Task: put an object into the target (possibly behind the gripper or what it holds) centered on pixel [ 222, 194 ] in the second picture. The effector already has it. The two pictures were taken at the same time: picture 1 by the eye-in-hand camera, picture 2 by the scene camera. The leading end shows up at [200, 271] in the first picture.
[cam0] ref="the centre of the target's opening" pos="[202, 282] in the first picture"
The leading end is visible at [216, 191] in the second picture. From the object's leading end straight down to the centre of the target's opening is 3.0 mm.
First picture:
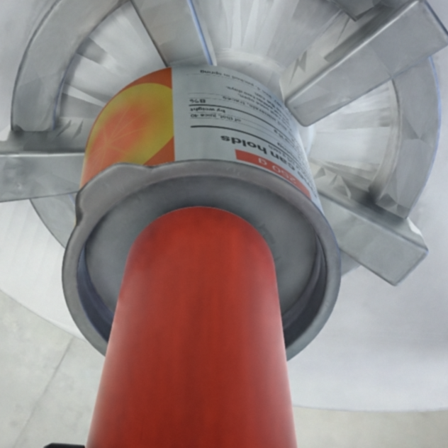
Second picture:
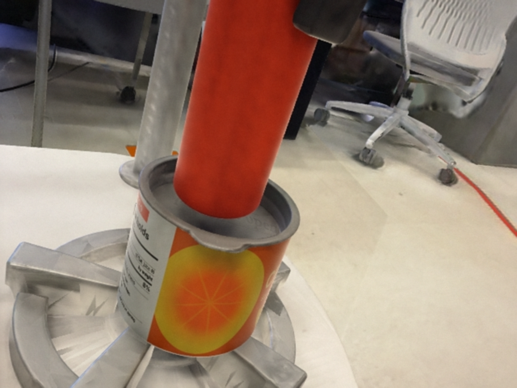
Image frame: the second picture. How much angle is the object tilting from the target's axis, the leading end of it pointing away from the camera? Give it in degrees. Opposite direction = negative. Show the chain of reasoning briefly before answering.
If it were straight, the object would be seen about 62° from end-on
It's seen about 55° from end-on
Its back end leans 62 - 55 = 7° nearer to the camera, so its leading end points further from the camera
Answer: 7
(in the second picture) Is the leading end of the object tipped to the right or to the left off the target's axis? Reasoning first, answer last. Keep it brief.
Leading end at [216, 191]
50 mm back along its center line: [250, 71]
If it were straight, that would be at [256, 67]
The difference has a component of 4.8 px to the left
At about 3.02 px/mm, that's 4.8 / 3.02 = 1.6 mm
Its back end leans asin(1.6 / 50) = 2° that way, so its leading end points to the right
Answer: Right
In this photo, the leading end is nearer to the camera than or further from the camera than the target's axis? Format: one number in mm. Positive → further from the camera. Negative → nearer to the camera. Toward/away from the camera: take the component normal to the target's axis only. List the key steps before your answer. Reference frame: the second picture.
The second picture: leading end at [216, 191], target at [222, 194]
The first picture: leading end at [200, 271], target at [202, 282]
Let g be the gap along the axis, d the offset away from the second picture's camera, and s the offset to the right in the second picture
s ≈ -2.3 mm
In the second picture it looks 0.3 mm out along the axis: 0.88 g + 0.48 d = 0.3
In the first picture it looks -0.5 mm across the axis (right is positive): 0.51 d - 0.86 s = -0.5
Solving: g = 3.0 mm, d = -4.9 mm
Answer: -4.9
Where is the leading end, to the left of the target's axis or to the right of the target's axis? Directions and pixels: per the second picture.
Left
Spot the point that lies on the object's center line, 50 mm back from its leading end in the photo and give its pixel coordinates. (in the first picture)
[194, 406]
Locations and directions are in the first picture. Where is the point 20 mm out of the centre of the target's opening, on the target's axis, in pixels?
[204, 337]
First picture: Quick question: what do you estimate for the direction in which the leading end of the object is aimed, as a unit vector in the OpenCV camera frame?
[0.00, -0.43, 0.90]
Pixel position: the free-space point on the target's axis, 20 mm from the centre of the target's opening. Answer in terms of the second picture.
[236, 150]
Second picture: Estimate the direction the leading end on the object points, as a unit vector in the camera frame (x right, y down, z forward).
[-0.27, 0.78, 0.56]
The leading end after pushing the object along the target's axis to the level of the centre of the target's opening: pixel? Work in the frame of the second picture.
[214, 198]
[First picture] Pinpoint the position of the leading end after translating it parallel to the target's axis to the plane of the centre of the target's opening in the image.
[200, 264]
